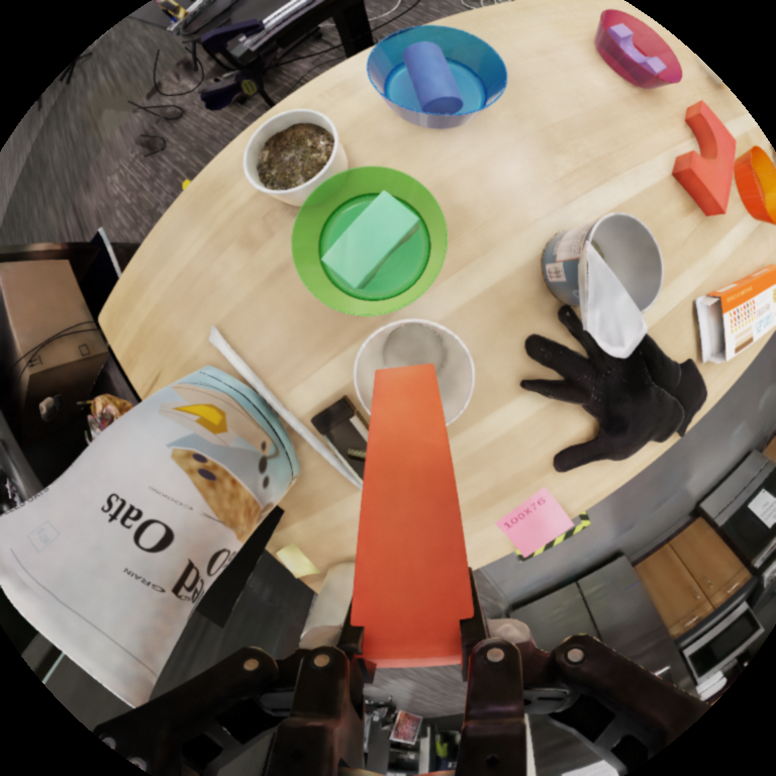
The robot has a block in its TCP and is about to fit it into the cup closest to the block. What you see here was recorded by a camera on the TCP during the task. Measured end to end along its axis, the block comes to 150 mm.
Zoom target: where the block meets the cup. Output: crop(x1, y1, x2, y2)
crop(210, 190, 620, 600)
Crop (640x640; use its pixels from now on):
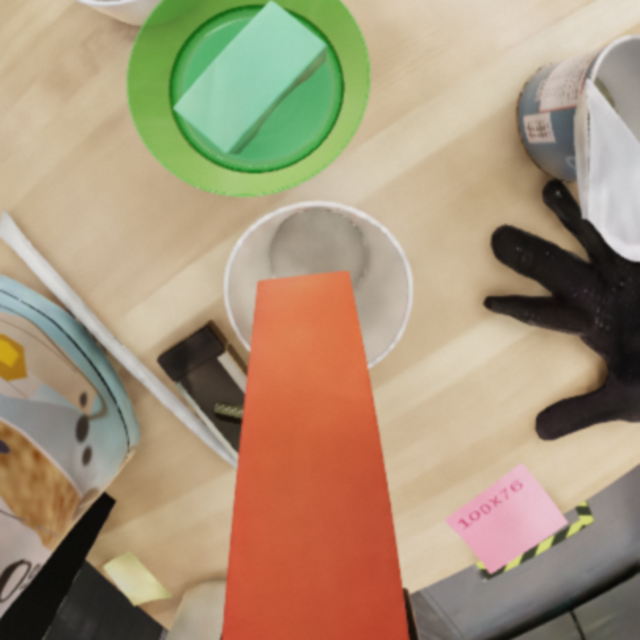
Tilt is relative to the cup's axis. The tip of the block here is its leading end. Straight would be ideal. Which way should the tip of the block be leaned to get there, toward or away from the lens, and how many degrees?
Away from the lens, 17°
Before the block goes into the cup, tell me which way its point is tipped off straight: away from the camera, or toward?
Toward
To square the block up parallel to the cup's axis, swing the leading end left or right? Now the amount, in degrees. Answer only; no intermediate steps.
3° right
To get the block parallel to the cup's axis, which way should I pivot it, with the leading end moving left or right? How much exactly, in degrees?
3° right
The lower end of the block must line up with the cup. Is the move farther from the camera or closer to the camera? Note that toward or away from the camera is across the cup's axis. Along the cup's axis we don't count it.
Closer
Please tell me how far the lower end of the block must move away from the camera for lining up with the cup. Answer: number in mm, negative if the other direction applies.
-6
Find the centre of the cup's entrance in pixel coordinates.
[318, 296]
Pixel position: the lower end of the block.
[308, 313]
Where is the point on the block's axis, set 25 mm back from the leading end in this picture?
[310, 353]
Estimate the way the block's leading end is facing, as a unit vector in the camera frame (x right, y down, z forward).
[0.02, -0.56, 0.83]
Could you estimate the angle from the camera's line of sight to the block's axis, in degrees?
35
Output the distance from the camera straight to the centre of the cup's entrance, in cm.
20.0 cm
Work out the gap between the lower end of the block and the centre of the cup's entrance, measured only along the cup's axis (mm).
6
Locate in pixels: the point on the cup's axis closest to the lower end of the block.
[318, 300]
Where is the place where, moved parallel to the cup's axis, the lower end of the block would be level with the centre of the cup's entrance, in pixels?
[308, 309]
